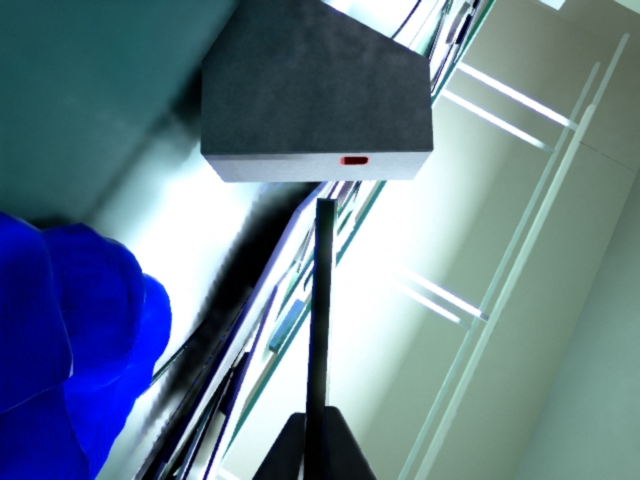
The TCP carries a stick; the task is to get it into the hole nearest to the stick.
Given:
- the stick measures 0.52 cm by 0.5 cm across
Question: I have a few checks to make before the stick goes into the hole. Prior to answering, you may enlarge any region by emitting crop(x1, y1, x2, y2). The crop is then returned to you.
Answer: crop(220, 140, 420, 340)
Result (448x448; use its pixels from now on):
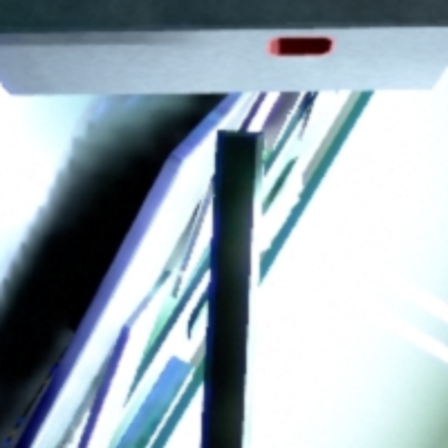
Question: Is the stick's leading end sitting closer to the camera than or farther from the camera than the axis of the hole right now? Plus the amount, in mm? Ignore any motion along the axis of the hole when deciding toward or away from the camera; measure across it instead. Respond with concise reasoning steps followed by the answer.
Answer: Leading end at (241, 134), hole at (300, 46)
Gap along the axis ≈ 11.1 mm
Pushed straight in, it lands at (239, 36)
Its miss has a component of 11.8 px closer to the camera
Scale that way ≈ 2.73 px/mm
Offset = 11.8 / 2.73 = 4.3 mm
Answer: 4.3 mm closer
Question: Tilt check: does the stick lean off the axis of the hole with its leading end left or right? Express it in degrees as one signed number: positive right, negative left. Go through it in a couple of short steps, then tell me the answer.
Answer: Leading end at (241, 134)
30 mm back along its center line: (227, 412)
If it were straight, that would be at (245, 412)
The difference has a component of 17.5 px left
At about 9.49 px/mm, that's 17.5 / 9.49 = 1.8 mm
Its rear end leans asin(1.8 / 30) = 3° that way, so its leading end points right
Answer: 3
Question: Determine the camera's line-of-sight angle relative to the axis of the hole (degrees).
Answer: 73
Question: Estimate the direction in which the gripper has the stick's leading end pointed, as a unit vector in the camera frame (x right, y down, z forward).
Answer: [0.05, -0.99, 0.14]
